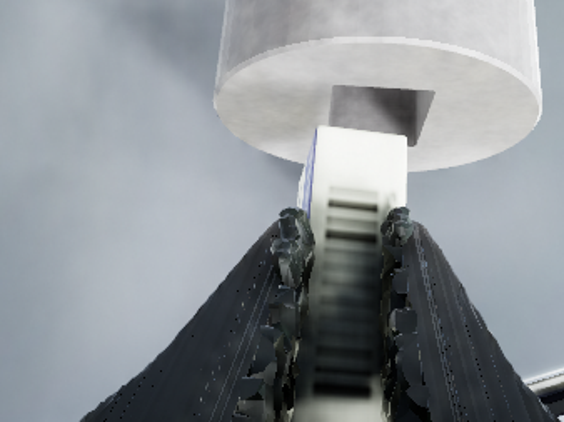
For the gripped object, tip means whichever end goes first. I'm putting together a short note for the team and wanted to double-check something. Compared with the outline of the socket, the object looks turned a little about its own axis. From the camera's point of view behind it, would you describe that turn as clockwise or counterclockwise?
Clockwise

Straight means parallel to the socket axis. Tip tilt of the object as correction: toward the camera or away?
As correction, the tip should be tilted 4° toward the camera.

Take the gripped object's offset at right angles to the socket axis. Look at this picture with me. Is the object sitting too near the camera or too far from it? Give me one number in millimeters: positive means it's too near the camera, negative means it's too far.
+6.7 mm

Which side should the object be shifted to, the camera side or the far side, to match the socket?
The far side, 6.7 mm.

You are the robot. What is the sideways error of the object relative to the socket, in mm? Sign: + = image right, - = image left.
-3.3 mm

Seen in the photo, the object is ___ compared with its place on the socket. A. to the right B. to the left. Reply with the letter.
B

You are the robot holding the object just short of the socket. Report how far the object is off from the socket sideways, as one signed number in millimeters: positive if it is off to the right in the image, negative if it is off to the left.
-3.3 mm
